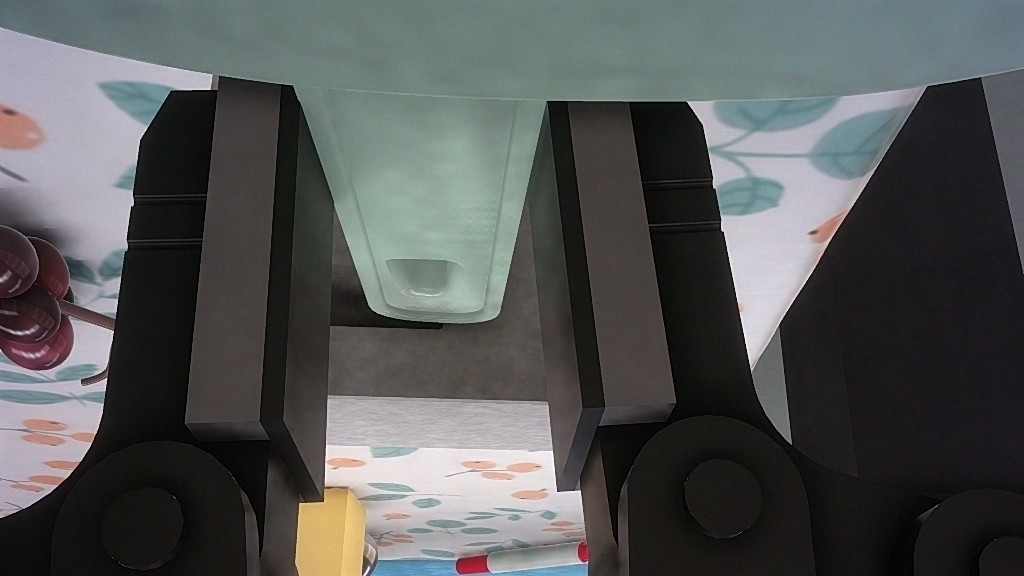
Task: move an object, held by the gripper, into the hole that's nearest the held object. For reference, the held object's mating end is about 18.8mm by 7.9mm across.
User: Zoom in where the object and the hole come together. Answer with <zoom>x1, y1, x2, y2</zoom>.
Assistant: <zoom>200, 0, 680, 480</zoom>
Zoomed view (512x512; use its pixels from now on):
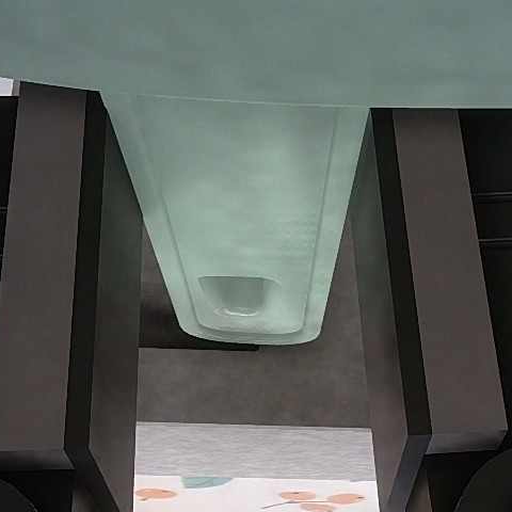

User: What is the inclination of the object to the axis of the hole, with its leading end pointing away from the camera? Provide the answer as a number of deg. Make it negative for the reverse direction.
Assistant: 8

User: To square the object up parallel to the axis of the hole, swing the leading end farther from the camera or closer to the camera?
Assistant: Closer

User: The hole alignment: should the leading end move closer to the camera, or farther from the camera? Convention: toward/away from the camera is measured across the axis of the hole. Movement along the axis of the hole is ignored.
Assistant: Farther

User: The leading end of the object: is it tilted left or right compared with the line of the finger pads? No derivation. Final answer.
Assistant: Left

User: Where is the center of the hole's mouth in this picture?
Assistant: (185, 315)

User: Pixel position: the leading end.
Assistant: (251, 317)

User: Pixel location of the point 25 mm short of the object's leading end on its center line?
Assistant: (254, 261)

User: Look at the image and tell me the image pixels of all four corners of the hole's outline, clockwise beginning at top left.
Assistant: (113, 280), (261, 286), (259, 351), (106, 346)

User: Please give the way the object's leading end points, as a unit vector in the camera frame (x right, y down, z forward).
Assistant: [-0.08, 0.27, 0.96]

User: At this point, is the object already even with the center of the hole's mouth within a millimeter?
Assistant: Yes

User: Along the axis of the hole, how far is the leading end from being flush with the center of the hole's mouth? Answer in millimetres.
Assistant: 0.5 mm

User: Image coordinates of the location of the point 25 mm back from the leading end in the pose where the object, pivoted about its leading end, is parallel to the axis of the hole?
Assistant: (252, 236)

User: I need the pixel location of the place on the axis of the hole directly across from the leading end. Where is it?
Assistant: (185, 314)

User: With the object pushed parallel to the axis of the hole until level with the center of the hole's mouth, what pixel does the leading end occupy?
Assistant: (251, 318)

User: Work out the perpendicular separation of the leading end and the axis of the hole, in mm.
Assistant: 9.2
